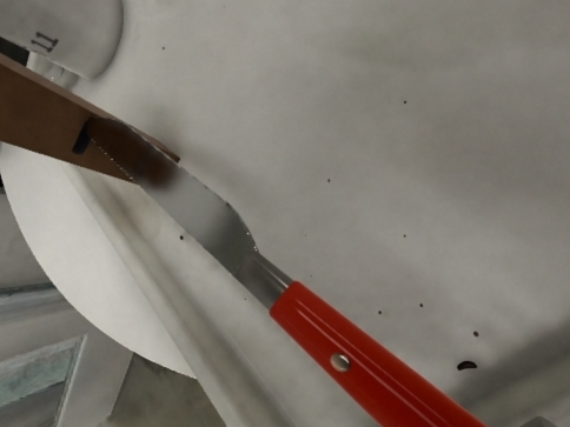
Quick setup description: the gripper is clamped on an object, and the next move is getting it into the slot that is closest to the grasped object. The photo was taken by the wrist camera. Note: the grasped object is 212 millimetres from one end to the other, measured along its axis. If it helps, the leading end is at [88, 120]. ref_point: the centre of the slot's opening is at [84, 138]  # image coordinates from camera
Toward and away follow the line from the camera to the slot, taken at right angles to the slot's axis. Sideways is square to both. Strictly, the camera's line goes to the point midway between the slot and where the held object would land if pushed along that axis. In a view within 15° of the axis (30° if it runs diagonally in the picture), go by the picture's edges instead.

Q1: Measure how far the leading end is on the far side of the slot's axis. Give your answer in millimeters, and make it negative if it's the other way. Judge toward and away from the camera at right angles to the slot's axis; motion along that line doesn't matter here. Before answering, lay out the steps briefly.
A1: Leading end at [88, 120], slot at [84, 138]
Gap along the axis ≈ 1.1 mm
Pushed straight in, it lands at [87, 119]
Its miss has a component of 11.9 px to the near side
Scale that way ≈ 2.05 px/mm
Offset = 11.9 / 2.05 = 5.8 mm
Final answer: -5.8

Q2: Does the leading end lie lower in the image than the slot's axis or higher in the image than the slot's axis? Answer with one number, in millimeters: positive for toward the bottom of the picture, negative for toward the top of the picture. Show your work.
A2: Leading end at [88, 120], slot at [84, 138]
Gap along the axis ≈ 1.1 mm
Pushed straight in, it lands at [87, 119]
Its miss has a component of 16.1 px toward the top of the picture
Scale that way ≈ 1.97 px/mm
Offset = 16.1 / 1.97 = 8.2 mm
Final answer: -8.2

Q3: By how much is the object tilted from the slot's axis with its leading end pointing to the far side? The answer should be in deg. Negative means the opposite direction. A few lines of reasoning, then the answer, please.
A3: Leading end at [88, 120]
50 mm back along its center line: [144, 168]
If it were straight, that would be at [141, 169]
The difference has a component of 1.0 px to the far side
At about 1.93 px/mm, that's 1.0 / 1.93 = 0.5 mm
Its tail end leans asin(0.5 / 50) = 1° that way, so its leading end points to the near side
Final answer: -1

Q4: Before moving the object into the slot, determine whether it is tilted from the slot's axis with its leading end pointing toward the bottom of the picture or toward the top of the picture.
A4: Down

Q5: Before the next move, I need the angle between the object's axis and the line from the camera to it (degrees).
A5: 30°

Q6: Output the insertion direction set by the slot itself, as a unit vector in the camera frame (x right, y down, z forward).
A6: [-0.67, -0.61, 0.43]

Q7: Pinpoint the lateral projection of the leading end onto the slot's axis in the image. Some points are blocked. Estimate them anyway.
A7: [85, 139]
